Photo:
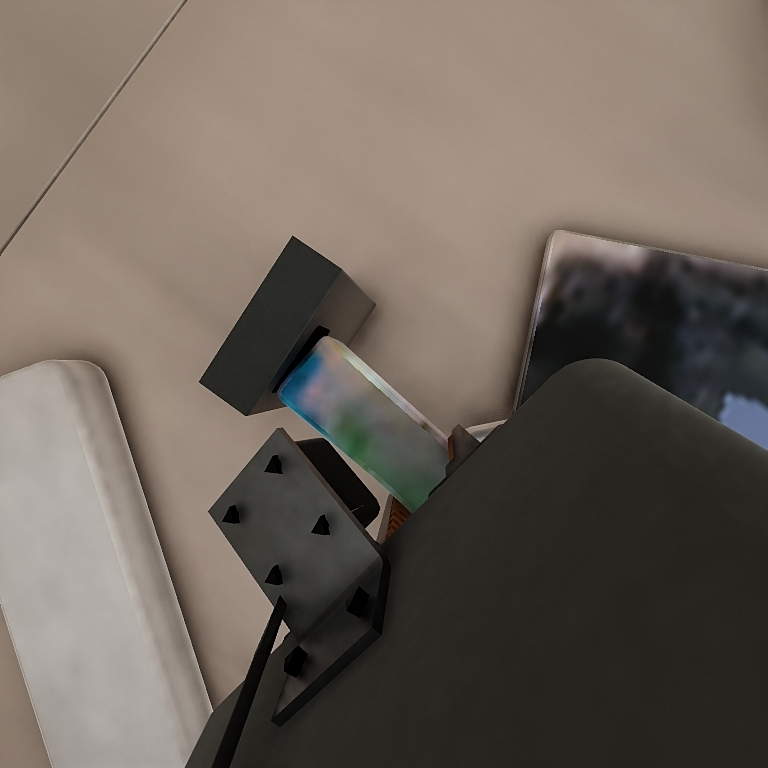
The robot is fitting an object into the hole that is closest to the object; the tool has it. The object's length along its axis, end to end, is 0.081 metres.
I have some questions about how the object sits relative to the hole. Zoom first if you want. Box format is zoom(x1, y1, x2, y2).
zoom(190, 260, 500, 570)
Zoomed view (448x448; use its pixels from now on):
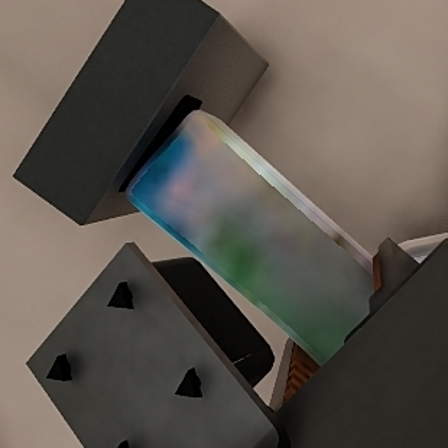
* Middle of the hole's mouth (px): (162, 144)
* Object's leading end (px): (167, 148)
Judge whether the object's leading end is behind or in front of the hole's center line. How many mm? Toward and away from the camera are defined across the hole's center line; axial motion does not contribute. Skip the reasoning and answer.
1.9 mm in front
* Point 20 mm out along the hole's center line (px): (221, 185)
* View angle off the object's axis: 77 deg
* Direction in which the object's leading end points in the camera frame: [-0.76, -0.65, 0.08]
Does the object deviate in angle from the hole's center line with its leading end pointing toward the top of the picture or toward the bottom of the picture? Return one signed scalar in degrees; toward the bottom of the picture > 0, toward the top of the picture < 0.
-6
